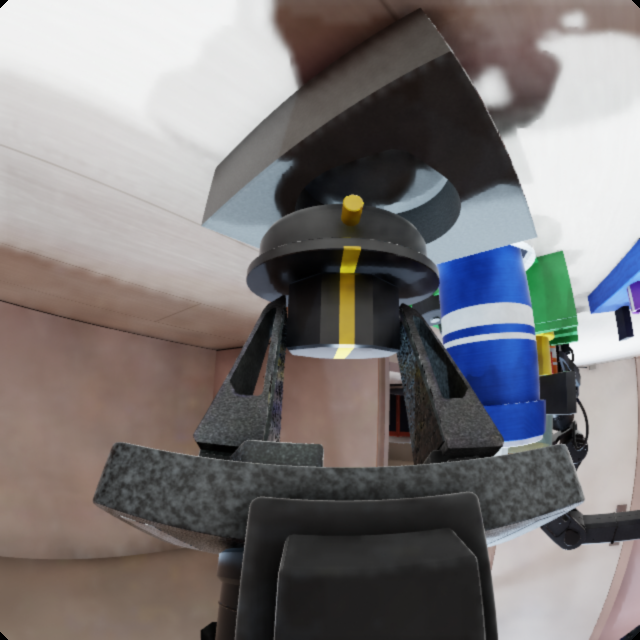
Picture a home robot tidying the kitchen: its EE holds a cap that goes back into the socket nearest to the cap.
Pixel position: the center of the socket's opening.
[378, 216]

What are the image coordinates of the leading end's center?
[343, 246]

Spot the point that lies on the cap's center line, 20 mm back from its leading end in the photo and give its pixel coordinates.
[342, 290]

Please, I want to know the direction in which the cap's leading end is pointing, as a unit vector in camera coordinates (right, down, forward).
[0.03, -0.98, 0.21]

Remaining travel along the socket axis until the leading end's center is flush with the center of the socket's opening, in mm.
21.8 mm

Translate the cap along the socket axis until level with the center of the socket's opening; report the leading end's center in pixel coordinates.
[342, 205]

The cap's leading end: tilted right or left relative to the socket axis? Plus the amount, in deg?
0°

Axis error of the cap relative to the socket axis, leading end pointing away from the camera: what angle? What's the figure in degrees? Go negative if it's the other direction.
-2

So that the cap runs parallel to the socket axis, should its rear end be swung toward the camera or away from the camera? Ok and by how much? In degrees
Toward, 2°

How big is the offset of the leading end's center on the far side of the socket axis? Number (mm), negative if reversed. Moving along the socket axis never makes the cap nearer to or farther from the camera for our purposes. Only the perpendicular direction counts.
-10.1

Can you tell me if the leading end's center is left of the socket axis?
Yes

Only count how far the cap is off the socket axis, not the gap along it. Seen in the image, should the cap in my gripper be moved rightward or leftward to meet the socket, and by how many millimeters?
Rightward, 16.8 mm
